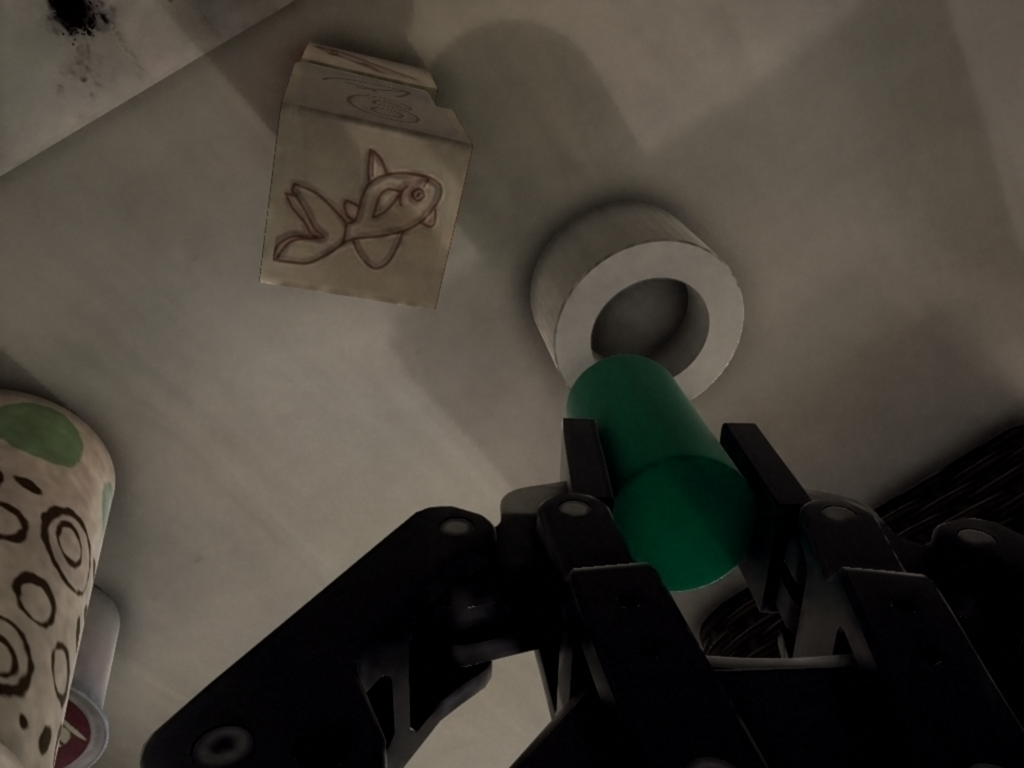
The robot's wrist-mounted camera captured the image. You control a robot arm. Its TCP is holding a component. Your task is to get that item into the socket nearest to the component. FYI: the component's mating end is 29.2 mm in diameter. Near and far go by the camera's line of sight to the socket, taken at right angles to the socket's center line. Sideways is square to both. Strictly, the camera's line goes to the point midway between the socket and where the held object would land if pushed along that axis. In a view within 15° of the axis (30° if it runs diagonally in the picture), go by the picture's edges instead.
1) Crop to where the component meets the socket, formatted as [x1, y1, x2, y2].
[420, 190, 890, 660]
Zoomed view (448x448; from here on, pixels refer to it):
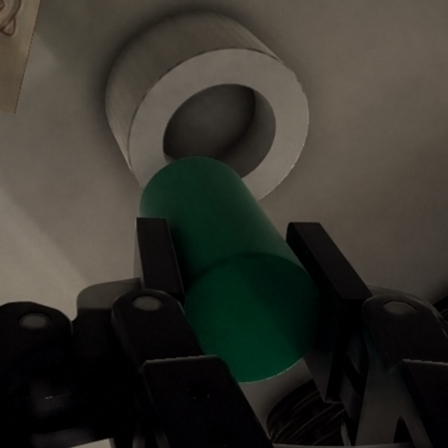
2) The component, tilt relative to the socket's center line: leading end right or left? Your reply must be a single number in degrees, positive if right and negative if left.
2
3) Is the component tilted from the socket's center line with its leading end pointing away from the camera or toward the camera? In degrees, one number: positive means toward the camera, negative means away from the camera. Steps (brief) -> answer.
If it were straight, the component would be seen about 36° from end-on
It's seen about 24° from end-on
Its rear end leans 36 - 24 = 12° toward the camera, so its leading end points away from the camera
Answer: -12
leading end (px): (193, 207)
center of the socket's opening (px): (219, 137)
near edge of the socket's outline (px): (192, 93)
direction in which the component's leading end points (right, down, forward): [-0.03, -0.35, 0.94]
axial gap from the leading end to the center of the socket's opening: 21.3 mm
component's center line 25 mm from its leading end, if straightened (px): (224, 261)
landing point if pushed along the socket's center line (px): (171, 168)
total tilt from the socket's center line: 13°
